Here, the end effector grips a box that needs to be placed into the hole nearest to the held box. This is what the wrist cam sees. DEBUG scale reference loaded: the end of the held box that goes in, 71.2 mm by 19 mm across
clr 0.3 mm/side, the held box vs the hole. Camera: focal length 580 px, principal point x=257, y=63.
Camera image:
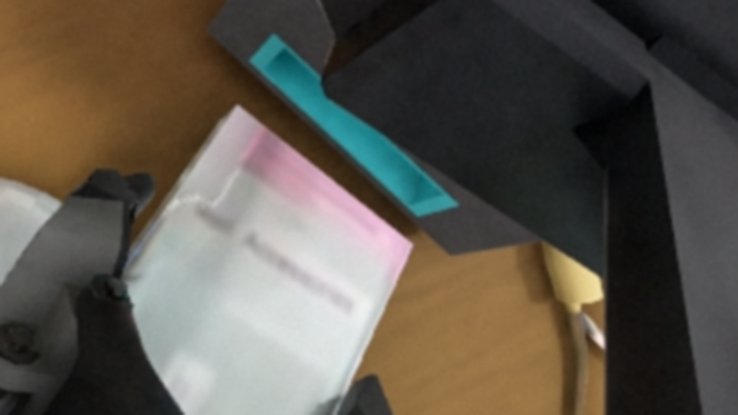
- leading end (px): x=313, y=180
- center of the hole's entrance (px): x=349, y=129
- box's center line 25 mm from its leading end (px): x=273, y=245
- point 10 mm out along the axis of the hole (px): x=334, y=150
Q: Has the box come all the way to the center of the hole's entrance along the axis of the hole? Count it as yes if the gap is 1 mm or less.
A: no
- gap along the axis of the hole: 23 mm
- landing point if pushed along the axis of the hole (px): x=347, y=132
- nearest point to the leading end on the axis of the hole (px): x=315, y=177
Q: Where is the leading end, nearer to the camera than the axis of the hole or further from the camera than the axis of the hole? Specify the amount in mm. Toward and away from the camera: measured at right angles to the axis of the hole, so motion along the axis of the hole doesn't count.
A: 2 mm further
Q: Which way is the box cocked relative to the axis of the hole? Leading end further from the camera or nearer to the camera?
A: nearer
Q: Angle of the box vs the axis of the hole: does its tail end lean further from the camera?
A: yes
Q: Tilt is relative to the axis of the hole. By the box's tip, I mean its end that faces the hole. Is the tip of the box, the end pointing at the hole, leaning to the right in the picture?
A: No
